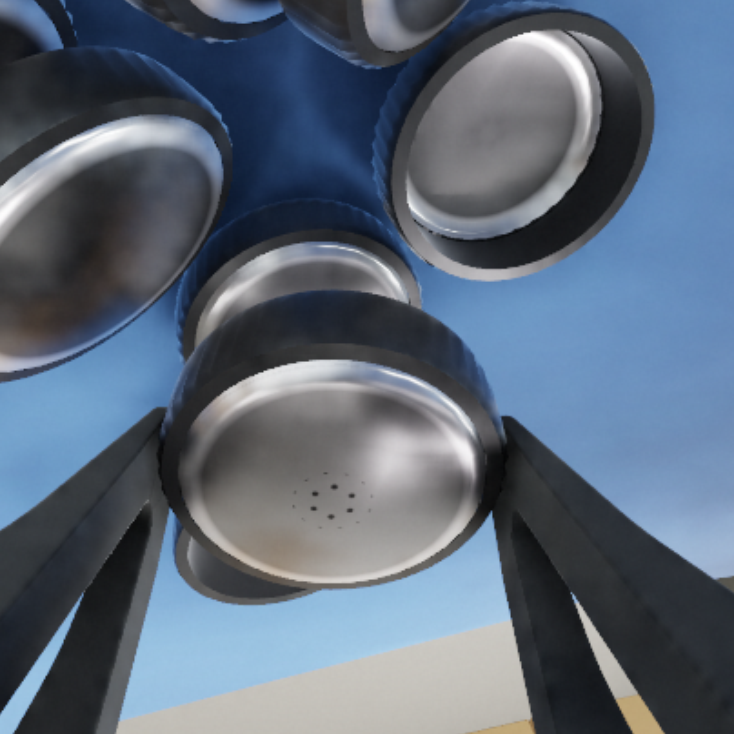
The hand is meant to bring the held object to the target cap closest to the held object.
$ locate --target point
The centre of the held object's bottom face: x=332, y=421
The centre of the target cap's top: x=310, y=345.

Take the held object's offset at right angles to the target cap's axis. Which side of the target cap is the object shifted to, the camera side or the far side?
The camera side, 3.2 mm.

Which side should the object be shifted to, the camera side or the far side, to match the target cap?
The far side, 3.2 mm.

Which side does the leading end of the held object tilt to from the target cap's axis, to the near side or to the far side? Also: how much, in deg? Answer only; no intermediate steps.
6° to the far side

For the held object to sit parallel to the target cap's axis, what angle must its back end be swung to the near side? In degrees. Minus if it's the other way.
-6

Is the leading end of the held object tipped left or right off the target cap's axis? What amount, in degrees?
13° right

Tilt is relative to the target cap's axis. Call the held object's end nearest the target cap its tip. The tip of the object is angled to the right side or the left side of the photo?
It is angled to the right side.
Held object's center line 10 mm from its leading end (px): x=332, y=467
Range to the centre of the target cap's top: 13.0 cm
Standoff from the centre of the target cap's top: 24.1 mm
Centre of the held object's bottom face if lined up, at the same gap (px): x=337, y=432
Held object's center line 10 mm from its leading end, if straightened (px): x=347, y=468
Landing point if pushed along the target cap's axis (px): x=306, y=335
